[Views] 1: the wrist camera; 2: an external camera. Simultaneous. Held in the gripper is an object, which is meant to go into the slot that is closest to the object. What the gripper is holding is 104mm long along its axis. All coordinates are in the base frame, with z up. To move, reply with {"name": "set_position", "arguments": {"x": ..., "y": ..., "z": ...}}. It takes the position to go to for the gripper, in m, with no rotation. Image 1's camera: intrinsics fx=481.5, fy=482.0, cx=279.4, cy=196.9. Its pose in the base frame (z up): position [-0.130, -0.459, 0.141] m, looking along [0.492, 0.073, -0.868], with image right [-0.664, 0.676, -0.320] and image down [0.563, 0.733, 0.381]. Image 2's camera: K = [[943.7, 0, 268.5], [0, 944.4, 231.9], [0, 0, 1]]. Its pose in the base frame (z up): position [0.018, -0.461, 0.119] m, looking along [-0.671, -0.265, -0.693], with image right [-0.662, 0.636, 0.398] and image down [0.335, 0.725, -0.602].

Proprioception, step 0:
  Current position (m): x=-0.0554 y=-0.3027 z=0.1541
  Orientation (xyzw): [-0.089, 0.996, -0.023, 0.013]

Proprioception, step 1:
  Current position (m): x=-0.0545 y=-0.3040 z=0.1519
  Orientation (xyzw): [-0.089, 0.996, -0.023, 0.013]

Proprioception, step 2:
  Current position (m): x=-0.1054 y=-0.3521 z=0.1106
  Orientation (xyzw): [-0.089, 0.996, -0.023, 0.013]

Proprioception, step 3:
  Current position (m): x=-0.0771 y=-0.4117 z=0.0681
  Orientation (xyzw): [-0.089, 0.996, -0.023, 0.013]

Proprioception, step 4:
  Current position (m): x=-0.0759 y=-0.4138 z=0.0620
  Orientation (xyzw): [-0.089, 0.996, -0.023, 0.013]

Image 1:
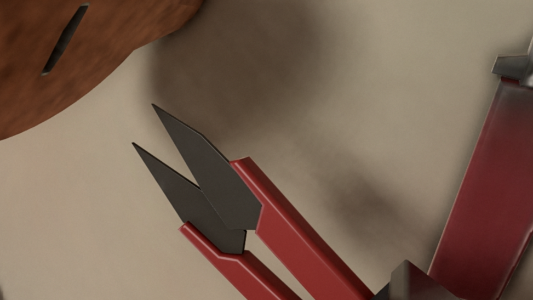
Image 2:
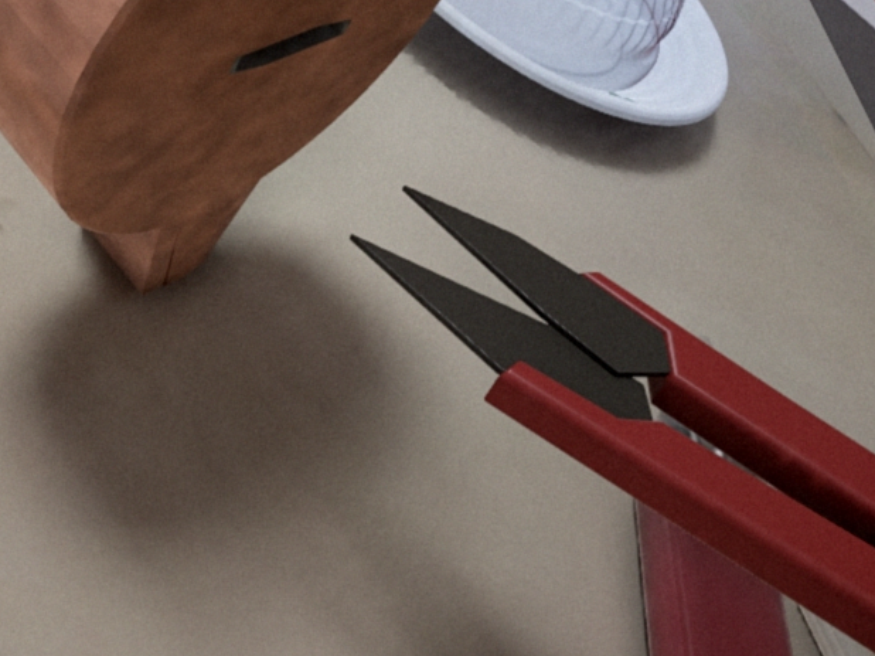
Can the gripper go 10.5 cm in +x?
{"name": "set_position", "arguments": {"x": 0.0291, "y": -0.4138, "z": 0.0620}}
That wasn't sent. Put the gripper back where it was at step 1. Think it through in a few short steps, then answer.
Now at x=-0.0759 y=-0.4138 z=0.0620
Move by x=0.0214 y=0.1098 z=0.0899
x: -0.0759 + 0.0214 = -0.0545
y: -0.4138 + 0.1098 = -0.3040
z: 0.0620 + 0.0899 = 0.1519
Answer: {"name": "set_position", "arguments": {"x": -0.0545, "y": -0.3040, "z": 0.1519}}
